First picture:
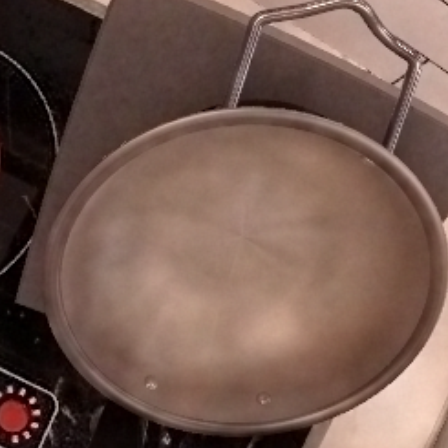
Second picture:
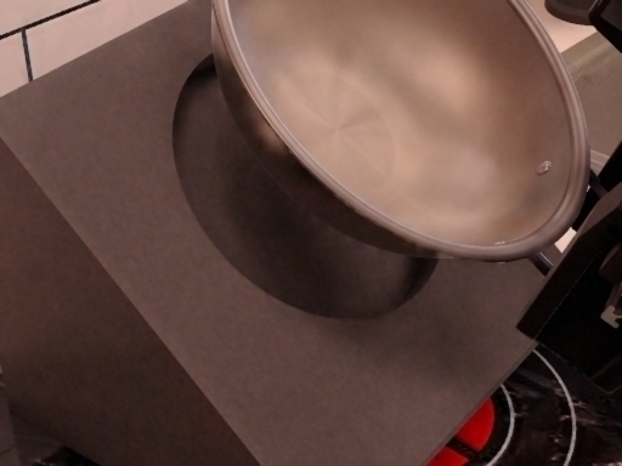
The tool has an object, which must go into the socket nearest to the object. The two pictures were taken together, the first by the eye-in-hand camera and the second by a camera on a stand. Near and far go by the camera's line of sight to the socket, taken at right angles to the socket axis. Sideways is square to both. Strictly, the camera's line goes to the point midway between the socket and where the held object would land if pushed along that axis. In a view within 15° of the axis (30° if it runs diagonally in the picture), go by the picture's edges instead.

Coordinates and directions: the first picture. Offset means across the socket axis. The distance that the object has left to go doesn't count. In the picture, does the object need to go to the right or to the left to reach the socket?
It needs to go to the right.

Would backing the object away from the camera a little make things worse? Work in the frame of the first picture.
No

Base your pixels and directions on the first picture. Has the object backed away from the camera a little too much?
No

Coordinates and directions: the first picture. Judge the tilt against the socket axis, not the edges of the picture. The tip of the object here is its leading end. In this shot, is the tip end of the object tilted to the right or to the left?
It's tilted to the left.

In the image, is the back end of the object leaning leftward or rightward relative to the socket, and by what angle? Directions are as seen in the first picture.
Rightward, 5°

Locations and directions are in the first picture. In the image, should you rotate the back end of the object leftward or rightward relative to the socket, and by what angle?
Leftward, 5°
